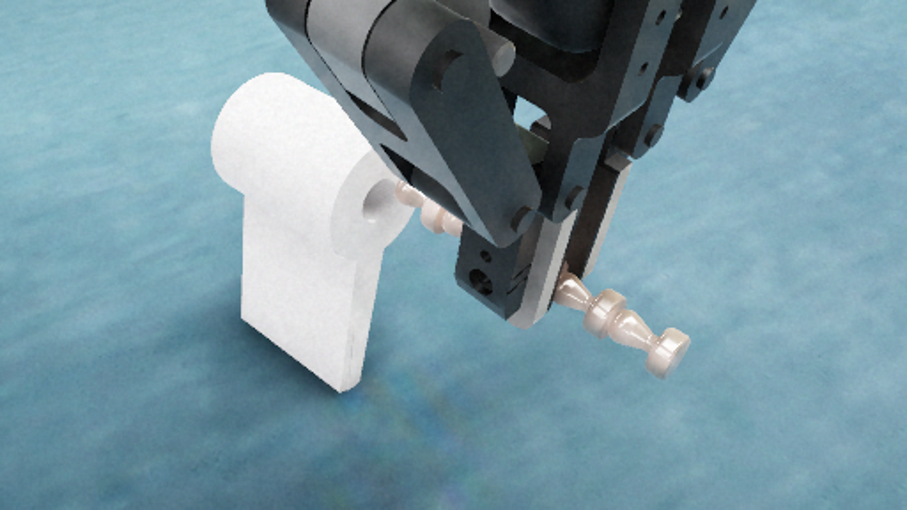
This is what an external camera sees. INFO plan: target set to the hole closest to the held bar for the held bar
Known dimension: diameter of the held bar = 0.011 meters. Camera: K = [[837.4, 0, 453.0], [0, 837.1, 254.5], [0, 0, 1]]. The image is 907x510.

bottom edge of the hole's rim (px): (367, 221)
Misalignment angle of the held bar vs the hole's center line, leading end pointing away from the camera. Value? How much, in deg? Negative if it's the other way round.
-2.5
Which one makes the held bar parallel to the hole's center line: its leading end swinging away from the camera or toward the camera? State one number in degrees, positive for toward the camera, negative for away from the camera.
-2.5
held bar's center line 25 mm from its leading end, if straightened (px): (477, 228)
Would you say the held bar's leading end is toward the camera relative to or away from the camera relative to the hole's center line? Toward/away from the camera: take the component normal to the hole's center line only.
away
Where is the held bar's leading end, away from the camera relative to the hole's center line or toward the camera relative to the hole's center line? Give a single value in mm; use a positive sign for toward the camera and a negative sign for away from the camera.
-3
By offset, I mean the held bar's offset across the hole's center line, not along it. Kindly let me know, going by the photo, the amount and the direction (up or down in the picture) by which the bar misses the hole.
Up, 6 mm
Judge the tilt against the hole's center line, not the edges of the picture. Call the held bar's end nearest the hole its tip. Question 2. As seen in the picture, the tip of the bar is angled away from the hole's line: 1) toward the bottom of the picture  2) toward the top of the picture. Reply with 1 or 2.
2
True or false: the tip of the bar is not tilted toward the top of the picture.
False
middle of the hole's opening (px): (379, 200)
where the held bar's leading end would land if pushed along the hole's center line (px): (397, 183)
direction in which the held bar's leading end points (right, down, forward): [-0.76, -0.50, 0.43]
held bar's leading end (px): (401, 185)
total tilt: 3.4°
